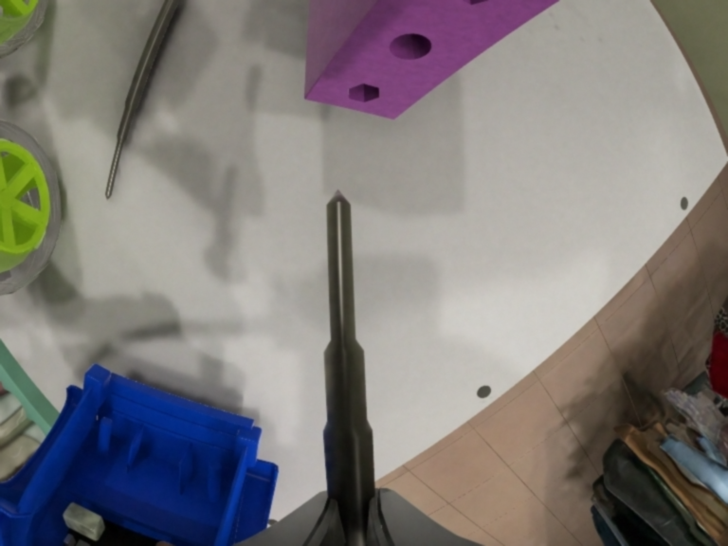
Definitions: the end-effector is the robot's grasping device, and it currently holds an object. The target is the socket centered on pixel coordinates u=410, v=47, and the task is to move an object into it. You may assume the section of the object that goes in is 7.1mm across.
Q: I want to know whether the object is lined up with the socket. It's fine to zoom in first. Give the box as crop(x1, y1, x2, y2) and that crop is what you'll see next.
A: crop(130, 0, 540, 410)
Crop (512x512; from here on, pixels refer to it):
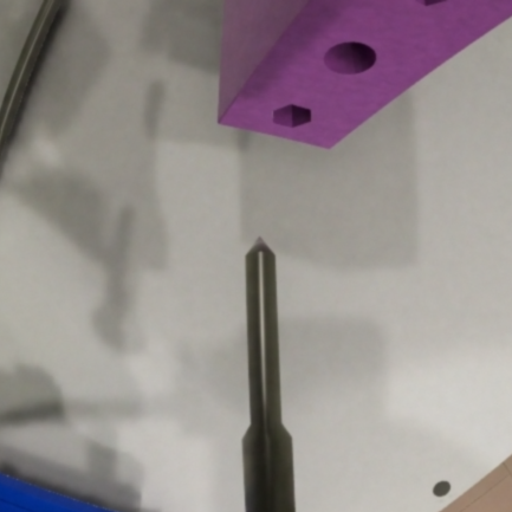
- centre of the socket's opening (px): x=350, y=58
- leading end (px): x=259, y=235
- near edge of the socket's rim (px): x=351, y=41
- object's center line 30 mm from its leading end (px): x=267, y=442
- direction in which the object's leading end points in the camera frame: [-0.04, -0.99, 0.10]
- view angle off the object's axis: 71.1 degrees
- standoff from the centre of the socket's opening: 2.9 cm
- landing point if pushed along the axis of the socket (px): x=258, y=78
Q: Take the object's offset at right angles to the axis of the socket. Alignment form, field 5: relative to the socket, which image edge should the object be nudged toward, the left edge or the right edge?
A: Right edge
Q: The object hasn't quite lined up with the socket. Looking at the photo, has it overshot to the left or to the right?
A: It has overshot to the left.
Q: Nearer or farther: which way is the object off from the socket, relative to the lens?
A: Farther
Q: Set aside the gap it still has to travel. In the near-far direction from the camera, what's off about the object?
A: It's too far from the camera.
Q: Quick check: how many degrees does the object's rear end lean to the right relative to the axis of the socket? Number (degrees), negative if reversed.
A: +0.6
